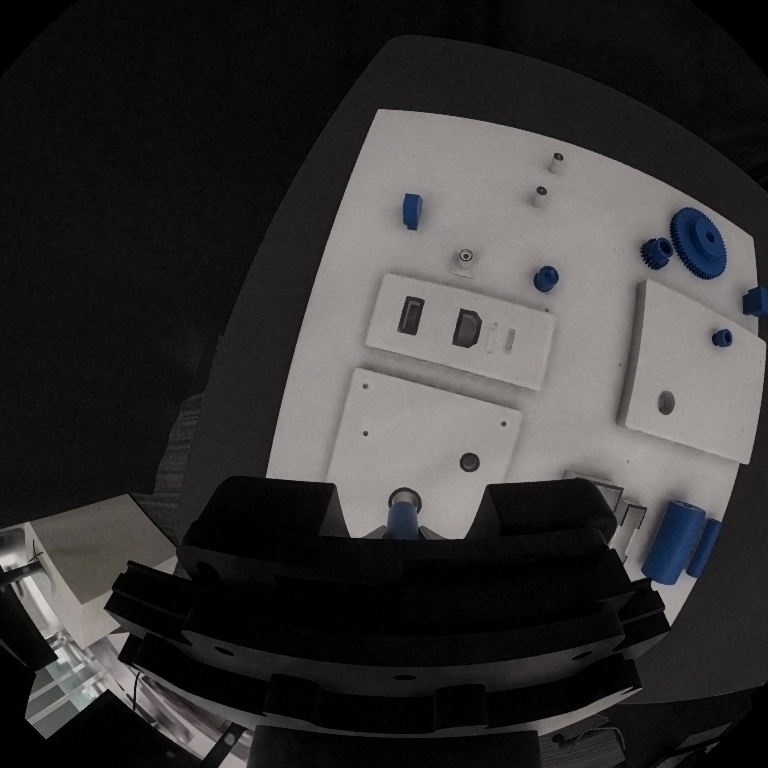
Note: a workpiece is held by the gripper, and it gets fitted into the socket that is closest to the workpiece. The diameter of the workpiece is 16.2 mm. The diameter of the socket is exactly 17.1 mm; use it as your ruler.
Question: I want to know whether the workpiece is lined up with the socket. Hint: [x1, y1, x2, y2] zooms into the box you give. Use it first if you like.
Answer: [360, 450, 460, 550]
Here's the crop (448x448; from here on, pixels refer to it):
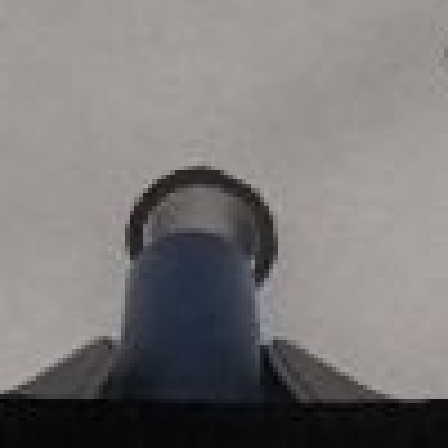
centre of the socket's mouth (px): (201, 240)
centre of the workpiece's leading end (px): (190, 287)
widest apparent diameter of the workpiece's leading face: 129 px
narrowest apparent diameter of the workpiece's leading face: 116 px
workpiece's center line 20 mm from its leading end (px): (190, 351)
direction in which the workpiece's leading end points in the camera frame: [0.05, 0.01, 1.00]
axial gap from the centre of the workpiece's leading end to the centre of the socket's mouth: 2.9 cm
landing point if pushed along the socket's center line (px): (214, 218)
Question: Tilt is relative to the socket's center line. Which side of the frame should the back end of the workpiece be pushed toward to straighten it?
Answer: Left
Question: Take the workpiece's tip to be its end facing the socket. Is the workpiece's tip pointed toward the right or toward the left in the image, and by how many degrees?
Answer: Toward the left, 7°
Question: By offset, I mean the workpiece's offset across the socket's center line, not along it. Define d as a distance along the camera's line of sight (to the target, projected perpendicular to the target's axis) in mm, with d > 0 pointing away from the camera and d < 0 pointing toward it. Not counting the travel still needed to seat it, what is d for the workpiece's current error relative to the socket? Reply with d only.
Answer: -4
